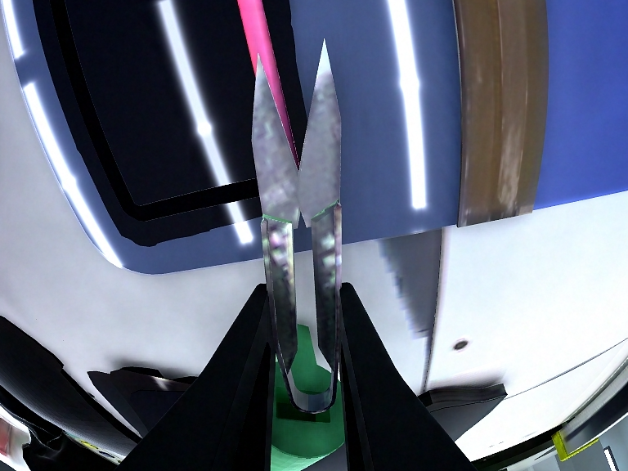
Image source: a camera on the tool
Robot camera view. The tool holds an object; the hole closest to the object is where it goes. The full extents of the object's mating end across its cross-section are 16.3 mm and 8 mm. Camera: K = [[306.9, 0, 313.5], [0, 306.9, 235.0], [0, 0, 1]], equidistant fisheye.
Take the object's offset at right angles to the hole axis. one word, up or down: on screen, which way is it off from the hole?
down
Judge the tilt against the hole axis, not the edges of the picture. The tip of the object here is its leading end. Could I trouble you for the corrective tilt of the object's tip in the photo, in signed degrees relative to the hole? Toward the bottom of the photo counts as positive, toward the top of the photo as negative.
-12°
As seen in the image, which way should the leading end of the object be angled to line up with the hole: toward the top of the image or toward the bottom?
top
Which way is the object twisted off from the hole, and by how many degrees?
Clockwise, 4°
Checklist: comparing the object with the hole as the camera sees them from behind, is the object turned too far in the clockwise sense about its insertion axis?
Yes
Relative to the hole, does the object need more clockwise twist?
No.
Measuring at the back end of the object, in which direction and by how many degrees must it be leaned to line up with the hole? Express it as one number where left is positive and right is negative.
-22°
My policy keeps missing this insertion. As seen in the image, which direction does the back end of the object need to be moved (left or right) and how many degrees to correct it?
Right, 22 degrees
